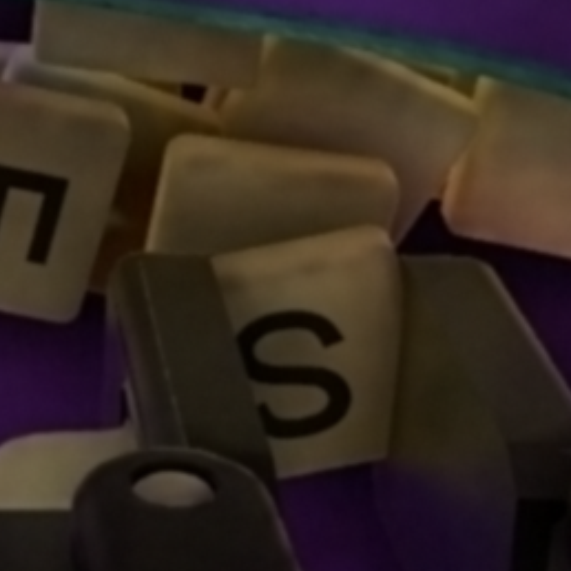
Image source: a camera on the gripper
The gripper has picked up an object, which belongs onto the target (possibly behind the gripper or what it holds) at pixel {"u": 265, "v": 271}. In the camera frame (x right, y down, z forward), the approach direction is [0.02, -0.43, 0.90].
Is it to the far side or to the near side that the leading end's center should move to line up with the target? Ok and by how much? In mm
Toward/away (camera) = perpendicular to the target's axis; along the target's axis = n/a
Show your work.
Leading end at (283, 346), target at (265, 271)
Gap along the axis ≈ 6.8 mm
Pushed straight on, it lands at (272, 305)
Its miss has a component of 34.7 px to the far side
Scale that way ≈ 10.68 px/mm
Offset = 34.7 / 10.68 = 3.2 mm
Answer: near side, 3.2 mm

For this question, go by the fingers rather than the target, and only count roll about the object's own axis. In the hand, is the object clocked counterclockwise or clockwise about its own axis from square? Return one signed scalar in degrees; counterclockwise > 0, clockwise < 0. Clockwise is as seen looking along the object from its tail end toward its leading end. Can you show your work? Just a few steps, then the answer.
Across its leading end, its midline runs from (167, 370) to (401, 323)
Square in the fingers, that would run from (165, 344) to (402, 348)
So it's rolled about 14° counterclockwise
Answer: 14

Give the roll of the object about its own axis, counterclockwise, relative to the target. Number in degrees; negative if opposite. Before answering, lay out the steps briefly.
Across its leading end, its midline runs from (167, 370) to (401, 323)
Matched to the target, that would run from (167, 332) to (399, 361)
So it's rolled about 21° counterclockwise
Answer: 21

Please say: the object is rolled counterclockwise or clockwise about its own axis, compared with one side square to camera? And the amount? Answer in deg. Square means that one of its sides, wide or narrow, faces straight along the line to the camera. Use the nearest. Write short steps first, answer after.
Across its leading end, its midline runs from (167, 370) to (401, 323)
Square to the camera, that would run from (170, 381) to (399, 311)
So it's rolled about 7° clockwise
Answer: clockwise, 7 deg

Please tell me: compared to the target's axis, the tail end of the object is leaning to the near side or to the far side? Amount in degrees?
near side, 1 deg
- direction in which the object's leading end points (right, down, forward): [0.01, -0.40, 0.91]
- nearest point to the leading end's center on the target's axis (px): (277, 311)
